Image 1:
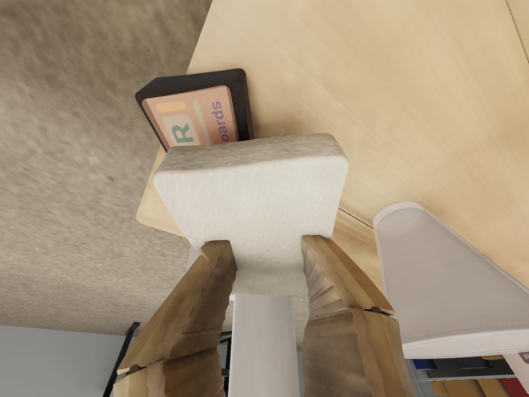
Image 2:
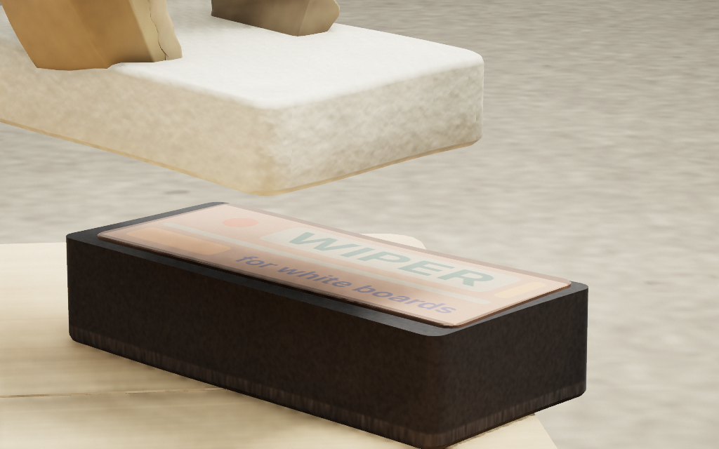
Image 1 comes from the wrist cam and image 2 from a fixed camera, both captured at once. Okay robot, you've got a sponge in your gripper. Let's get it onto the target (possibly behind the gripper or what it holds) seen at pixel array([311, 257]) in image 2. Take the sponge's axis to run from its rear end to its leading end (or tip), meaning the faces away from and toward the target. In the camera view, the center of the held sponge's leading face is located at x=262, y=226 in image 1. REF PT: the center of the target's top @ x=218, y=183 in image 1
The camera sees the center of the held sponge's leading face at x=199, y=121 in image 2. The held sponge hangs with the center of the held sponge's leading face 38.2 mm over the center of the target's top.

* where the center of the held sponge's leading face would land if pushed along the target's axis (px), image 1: x=262, y=184
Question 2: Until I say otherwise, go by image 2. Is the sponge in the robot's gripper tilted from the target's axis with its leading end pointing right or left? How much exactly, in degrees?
left, 1 degree
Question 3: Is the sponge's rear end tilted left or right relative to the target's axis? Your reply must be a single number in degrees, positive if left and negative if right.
-1
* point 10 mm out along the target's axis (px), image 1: x=216, y=192
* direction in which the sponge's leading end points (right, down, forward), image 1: [-0.03, -0.68, 0.74]
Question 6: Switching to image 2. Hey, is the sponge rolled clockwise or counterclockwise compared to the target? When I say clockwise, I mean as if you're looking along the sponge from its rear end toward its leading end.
counterclockwise
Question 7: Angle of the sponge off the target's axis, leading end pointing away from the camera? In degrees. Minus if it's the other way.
+3
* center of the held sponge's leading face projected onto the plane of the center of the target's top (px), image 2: x=201, y=278
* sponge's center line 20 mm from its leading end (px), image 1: x=263, y=254
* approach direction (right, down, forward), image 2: [0.00, 0.97, 0.24]
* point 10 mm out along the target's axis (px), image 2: x=311, y=217
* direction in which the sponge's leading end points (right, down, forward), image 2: [-0.03, 0.96, 0.29]
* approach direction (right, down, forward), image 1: [-0.01, -0.72, 0.70]
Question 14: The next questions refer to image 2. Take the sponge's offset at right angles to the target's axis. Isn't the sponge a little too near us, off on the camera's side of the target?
Yes
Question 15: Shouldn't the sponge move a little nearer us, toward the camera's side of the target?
No
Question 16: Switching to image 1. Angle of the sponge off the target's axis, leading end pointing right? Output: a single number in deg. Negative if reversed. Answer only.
0
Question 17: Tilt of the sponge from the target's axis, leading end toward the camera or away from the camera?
away
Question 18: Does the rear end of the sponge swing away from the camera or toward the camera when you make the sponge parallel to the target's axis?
away
